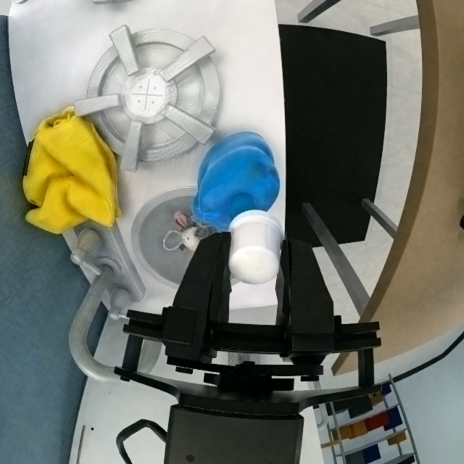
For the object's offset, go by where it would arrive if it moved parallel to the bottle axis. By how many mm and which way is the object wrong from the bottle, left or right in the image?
4 mm right
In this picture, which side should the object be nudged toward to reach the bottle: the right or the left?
It should be nudged toward the left.
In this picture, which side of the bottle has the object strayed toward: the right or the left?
It has strayed toward the right.
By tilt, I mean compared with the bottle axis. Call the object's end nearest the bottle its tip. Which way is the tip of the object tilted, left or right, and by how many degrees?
Right, 8 degrees
